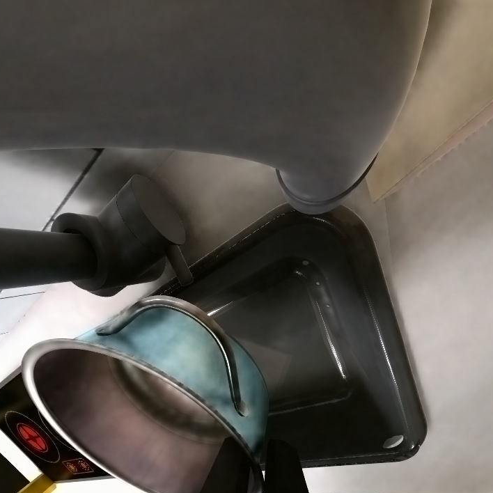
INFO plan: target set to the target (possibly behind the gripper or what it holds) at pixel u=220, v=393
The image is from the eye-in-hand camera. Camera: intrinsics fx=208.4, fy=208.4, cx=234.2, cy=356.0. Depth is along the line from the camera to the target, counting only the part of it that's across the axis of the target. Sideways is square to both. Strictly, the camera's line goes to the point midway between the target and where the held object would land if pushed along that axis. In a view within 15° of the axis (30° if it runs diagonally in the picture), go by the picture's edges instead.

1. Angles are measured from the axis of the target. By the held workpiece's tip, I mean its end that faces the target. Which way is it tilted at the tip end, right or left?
left

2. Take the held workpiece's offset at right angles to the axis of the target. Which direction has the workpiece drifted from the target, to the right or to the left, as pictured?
It has drifted to the left.

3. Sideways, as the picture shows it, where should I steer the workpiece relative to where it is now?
Further right

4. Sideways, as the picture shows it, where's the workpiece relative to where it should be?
Too far left

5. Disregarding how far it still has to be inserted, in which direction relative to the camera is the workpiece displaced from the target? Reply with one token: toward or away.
toward

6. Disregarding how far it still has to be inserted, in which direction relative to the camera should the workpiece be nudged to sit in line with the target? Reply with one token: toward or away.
away

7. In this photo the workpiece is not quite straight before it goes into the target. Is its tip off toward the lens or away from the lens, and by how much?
Toward the lens, 7°

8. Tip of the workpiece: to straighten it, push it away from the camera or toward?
Away

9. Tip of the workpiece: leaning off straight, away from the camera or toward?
Toward
